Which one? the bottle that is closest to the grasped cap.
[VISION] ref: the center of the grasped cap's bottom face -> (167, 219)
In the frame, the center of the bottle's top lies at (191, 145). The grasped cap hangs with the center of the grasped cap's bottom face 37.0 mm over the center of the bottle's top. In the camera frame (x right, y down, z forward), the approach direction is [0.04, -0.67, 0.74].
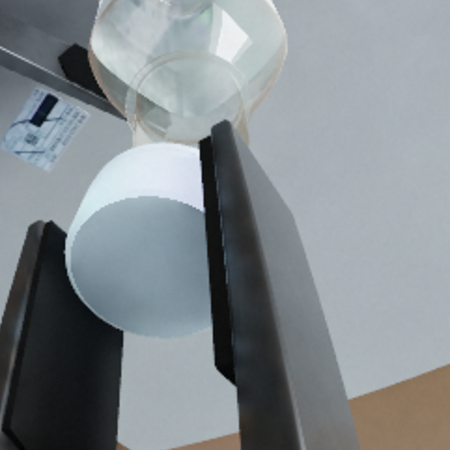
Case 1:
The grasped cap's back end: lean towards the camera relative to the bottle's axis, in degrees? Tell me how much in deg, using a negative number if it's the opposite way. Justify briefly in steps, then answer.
Leading end at (167, 219)
20 mm back along its center line: (155, 271)
If it were straight, that would be at (167, 287)
The difference has a component of 14.4 px closer to the camera
At about 3.26 px/mm, that's 14.4 / 3.26 = 4.4 mm
Its back end leans asin(4.4 / 20) = 13° that way, so its leading end points farther from the camera
Final answer: 13
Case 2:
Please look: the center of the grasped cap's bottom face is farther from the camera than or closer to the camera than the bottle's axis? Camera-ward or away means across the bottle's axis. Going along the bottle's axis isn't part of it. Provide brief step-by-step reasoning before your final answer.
Leading end at (167, 219), bottle at (191, 145)
Gap along the axis ≈ 37.0 mm
Pushed straight on, it lands at (167, 125)
Its miss has a component of 21.1 px closer to the camera
Scale that way ≈ 2.93 px/mm
Offset = 21.1 / 2.93 = 7.2 mm
Final answer: Closer
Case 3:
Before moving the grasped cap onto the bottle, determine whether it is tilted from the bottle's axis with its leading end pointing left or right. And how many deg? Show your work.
Leading end at (167, 219)
20 mm back along its center line: (155, 271)
If it were straight, that would be at (167, 287)
The difference has a component of 11.8 px left
At about 5.04 px/mm, that's 11.8 / 5.04 = 2.3 mm
Its back end leans asin(2.3 / 20) = 7° that way, so its leading end points right
Final answer: 7° right
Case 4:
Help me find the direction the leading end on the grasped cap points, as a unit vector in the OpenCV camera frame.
[0.17, -0.49, 0.86]
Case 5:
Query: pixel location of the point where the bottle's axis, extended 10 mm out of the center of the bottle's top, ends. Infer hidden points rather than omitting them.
(192, 168)
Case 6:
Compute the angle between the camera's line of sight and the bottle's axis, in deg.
37
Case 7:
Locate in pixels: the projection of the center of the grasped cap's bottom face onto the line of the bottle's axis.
(196, 240)
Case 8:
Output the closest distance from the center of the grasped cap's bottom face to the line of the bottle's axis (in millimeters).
9.7
